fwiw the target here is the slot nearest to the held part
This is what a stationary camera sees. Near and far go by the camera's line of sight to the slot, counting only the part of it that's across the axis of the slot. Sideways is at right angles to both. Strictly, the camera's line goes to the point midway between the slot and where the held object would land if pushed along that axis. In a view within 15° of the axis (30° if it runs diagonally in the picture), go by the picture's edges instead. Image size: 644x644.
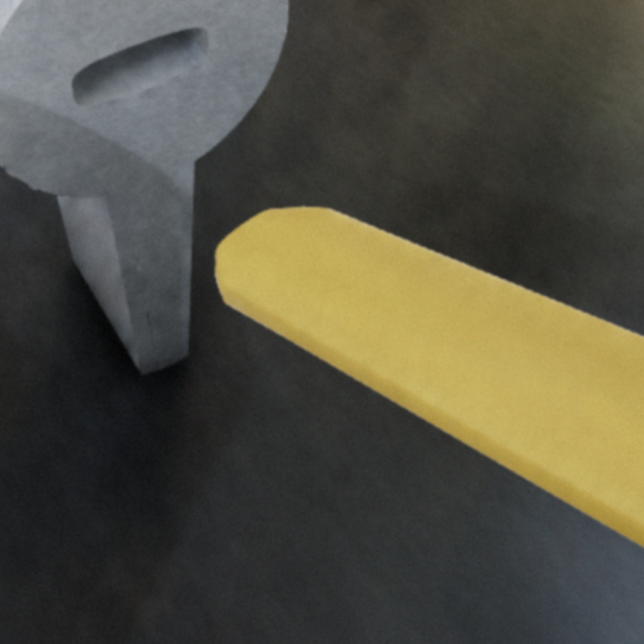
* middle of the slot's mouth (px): [141, 67]
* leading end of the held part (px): [248, 240]
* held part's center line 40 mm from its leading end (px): [493, 370]
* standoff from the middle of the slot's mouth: 34 mm
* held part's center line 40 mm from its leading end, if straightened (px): [428, 479]
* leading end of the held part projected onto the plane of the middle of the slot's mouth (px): [136, 92]
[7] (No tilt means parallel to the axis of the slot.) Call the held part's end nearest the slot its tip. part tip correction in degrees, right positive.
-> 19
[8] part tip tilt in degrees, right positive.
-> -19
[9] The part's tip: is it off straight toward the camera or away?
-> Away, by 10°.
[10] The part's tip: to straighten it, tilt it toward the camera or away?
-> Toward, by 10°.
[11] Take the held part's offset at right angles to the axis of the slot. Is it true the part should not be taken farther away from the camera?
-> Yes
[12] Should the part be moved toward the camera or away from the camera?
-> toward the camera
